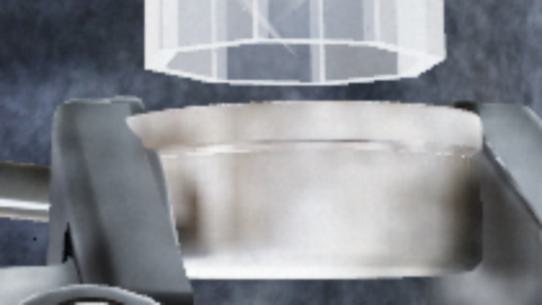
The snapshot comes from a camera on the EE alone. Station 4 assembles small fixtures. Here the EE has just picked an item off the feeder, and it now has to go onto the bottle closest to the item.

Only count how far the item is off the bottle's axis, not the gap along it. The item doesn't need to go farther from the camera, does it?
No, it doesn't.
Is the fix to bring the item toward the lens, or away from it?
Toward the lens, 7.0 mm.
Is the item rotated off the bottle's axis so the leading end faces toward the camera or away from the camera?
toward
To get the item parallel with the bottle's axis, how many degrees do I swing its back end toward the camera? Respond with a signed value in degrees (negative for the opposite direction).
2
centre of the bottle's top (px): (291, 63)
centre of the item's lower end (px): (296, 121)
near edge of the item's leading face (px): (296, 100)
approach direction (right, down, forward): [0.03, -0.97, 0.26]
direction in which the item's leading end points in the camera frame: [0.00, -0.97, 0.24]
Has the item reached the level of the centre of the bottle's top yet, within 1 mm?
no
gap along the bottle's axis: 3.5 mm
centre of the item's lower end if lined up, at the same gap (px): (292, 109)
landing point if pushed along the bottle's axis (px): (295, 77)
